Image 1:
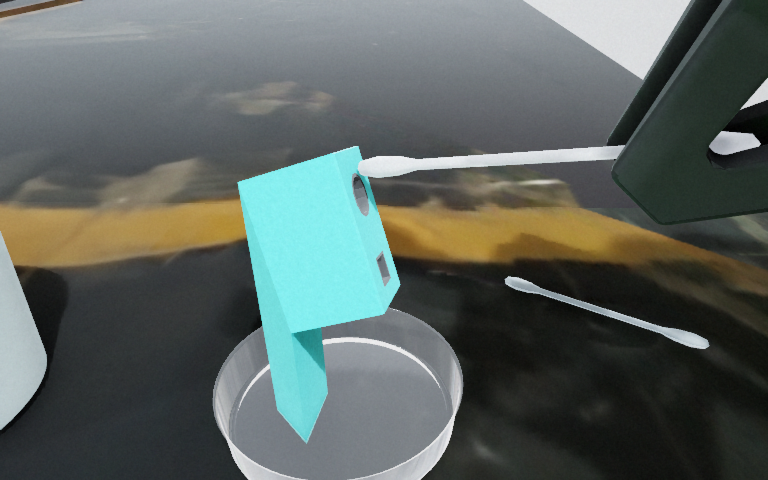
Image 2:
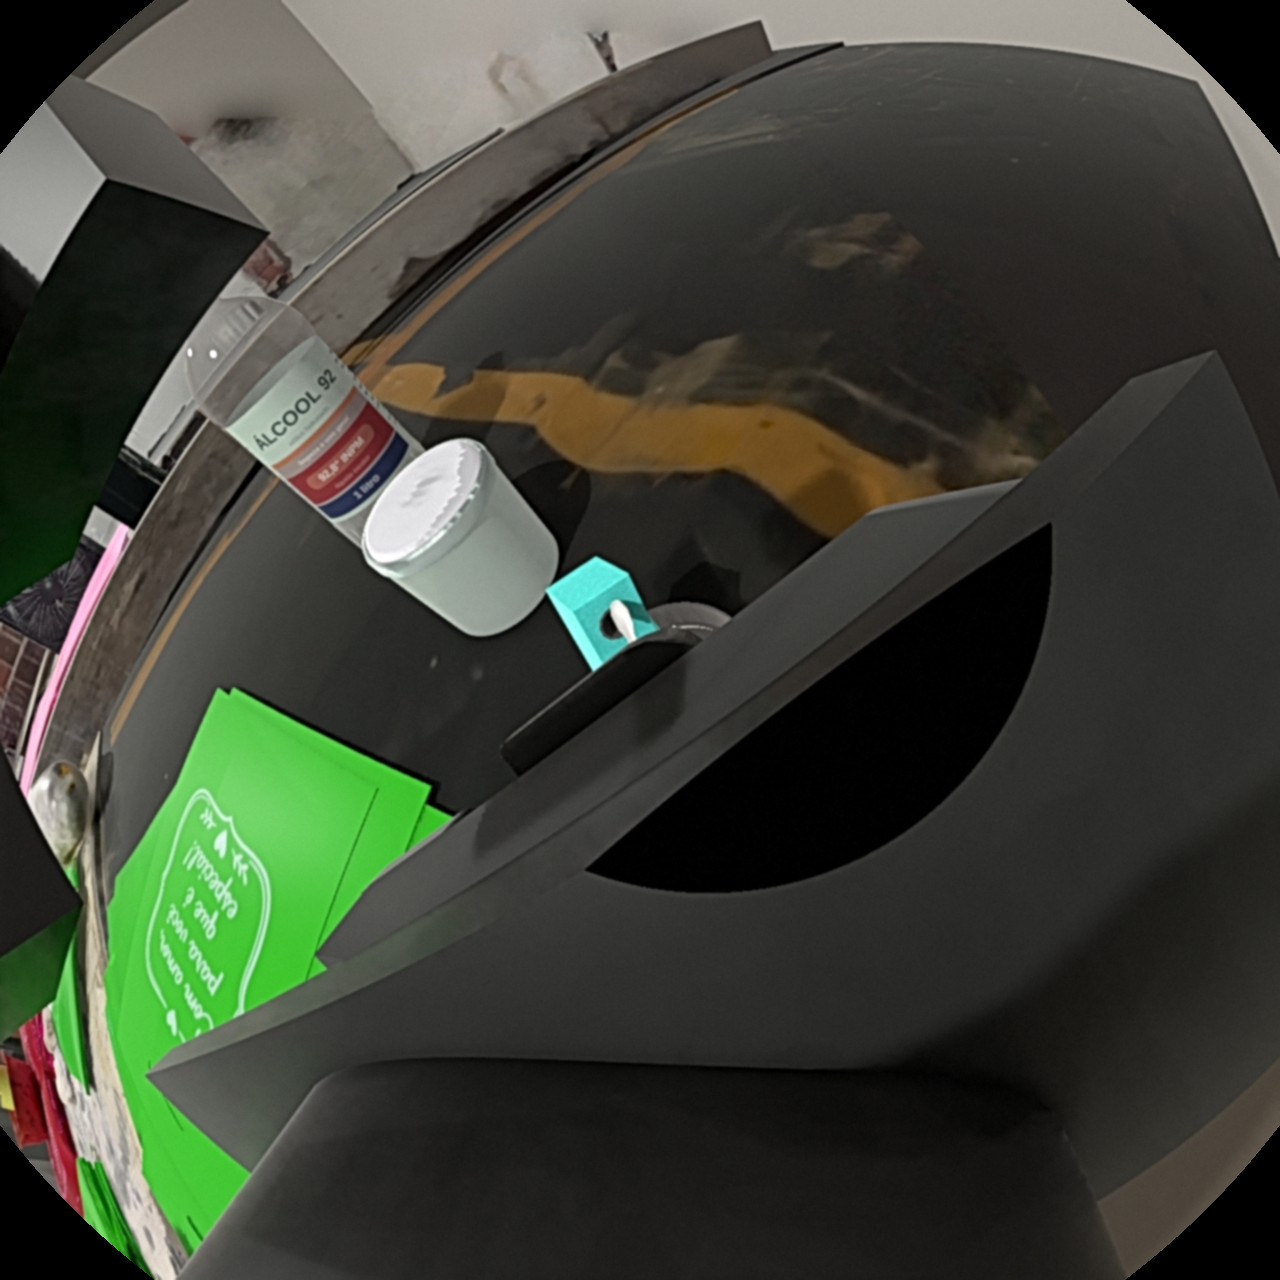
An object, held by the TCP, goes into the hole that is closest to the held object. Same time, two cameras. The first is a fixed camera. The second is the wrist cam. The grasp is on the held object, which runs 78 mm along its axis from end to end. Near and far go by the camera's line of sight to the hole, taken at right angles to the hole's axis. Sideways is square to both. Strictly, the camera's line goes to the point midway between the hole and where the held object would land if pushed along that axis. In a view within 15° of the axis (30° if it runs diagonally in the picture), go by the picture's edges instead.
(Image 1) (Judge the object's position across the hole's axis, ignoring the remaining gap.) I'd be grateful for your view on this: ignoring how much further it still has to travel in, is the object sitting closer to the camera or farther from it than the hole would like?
farther

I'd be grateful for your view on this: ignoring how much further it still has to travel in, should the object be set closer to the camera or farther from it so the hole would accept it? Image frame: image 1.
closer
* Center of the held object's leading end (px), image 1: (357, 168)

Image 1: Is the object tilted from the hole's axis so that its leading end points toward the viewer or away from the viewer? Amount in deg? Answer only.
Away, 15°
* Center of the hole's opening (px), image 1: (360, 194)

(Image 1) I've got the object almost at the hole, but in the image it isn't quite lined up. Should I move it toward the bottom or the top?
bottom

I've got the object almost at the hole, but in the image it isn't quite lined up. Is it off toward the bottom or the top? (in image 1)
top

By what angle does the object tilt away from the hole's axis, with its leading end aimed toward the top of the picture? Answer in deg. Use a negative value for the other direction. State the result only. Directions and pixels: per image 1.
11

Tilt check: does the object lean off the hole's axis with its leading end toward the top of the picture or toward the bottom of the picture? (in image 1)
Up
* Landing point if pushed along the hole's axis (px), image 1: (355, 168)
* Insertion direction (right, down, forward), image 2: [-0.46, -0.34, 0.82]
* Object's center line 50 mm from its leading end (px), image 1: (579, 154)
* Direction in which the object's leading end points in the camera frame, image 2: [-0.29, -0.60, 0.74]
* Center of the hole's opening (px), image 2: (615, 623)
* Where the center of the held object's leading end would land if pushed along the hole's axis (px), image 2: (614, 602)
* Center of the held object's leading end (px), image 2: (614, 602)
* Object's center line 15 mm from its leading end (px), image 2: (629, 633)

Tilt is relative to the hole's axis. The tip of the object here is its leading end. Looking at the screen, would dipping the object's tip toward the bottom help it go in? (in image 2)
Yes

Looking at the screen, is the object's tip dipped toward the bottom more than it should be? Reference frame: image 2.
No

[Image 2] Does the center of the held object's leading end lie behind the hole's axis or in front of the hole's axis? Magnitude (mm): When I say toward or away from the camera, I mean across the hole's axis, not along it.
In front, 4.4 mm

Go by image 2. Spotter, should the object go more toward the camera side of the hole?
No
